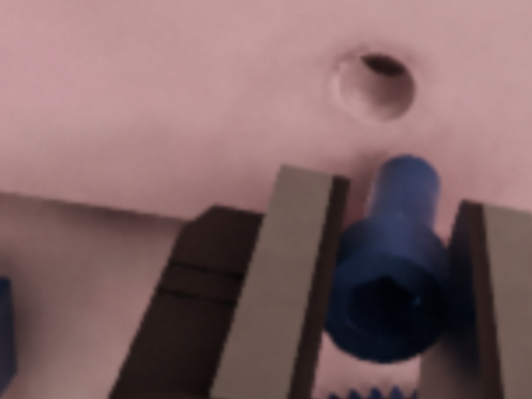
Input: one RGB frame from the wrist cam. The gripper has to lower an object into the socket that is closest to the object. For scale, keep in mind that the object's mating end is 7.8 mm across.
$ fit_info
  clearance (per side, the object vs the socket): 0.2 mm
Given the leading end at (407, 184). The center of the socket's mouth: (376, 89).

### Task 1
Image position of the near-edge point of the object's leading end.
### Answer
(415, 154)
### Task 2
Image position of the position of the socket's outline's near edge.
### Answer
(384, 56)
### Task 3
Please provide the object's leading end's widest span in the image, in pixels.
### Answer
68 px
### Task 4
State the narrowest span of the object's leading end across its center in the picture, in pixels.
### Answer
61 px
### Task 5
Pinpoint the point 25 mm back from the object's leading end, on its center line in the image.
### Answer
(383, 300)
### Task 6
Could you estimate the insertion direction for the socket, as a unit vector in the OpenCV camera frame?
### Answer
[0.06, -0.45, 0.89]
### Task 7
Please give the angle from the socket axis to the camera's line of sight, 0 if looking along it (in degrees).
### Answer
27 degrees
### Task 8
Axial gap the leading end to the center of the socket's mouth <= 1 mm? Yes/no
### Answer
No
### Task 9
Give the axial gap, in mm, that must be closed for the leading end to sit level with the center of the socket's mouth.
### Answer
3.3 mm
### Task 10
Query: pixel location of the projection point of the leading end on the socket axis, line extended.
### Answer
(372, 102)
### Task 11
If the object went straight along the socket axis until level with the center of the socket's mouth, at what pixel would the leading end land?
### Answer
(410, 169)
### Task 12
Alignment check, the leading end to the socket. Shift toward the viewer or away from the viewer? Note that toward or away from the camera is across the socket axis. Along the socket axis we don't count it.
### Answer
Toward
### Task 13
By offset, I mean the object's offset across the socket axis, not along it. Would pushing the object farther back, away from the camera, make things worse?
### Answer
Yes
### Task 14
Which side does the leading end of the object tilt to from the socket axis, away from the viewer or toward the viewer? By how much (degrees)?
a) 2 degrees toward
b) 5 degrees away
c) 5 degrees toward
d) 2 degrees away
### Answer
b
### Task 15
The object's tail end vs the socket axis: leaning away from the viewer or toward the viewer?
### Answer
Toward
